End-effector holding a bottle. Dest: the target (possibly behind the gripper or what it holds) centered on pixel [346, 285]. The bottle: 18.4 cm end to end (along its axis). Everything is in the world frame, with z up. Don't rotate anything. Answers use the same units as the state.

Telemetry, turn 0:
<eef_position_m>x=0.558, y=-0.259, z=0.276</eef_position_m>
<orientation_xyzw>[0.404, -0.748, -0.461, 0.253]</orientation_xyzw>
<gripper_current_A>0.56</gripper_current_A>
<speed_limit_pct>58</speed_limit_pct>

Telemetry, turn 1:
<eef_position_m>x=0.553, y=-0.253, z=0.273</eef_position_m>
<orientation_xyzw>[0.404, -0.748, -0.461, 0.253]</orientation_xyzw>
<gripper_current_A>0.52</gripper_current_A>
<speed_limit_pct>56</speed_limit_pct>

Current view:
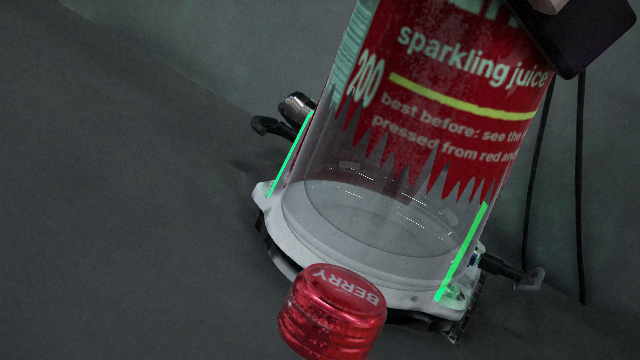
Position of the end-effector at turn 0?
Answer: x=0.558, y=-0.259, z=0.276

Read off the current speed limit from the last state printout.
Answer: 56%

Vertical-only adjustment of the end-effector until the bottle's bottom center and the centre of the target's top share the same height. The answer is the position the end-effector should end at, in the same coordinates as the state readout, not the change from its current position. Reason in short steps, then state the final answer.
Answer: Now at x=0.553, y=-0.253, z=0.273
Move by x=0.000, y=0.000, z=-0.014
x: 0.553 + 0.000 = 0.553
y: -0.253 + 0.000 = -0.253
z: 0.273 - 0.014 = 0.259
=> x=0.553, y=-0.253, z=0.259

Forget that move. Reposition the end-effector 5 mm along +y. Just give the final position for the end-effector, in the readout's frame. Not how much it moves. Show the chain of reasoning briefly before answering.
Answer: Now at x=0.553, y=-0.253, z=0.273
Move by x=0.000, y=0.005, z=0.000
x: 0.553 + 0.000 = 0.553
y: -0.253 + 0.005 = -0.248
z: 0.273 + 0.000 = 0.273
=> x=0.553, y=-0.248, z=0.273
